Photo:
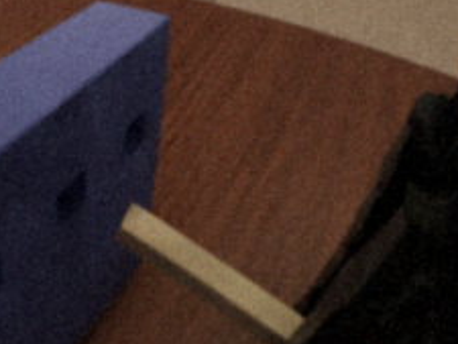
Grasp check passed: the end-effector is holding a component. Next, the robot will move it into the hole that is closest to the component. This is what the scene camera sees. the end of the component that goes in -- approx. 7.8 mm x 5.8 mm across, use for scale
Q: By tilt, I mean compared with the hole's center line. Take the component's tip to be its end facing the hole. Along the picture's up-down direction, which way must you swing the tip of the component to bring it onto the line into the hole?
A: Downward
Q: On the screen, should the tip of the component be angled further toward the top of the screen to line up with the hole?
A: No
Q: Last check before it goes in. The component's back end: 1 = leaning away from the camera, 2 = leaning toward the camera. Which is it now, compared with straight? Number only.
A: 1
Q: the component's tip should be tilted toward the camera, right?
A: no
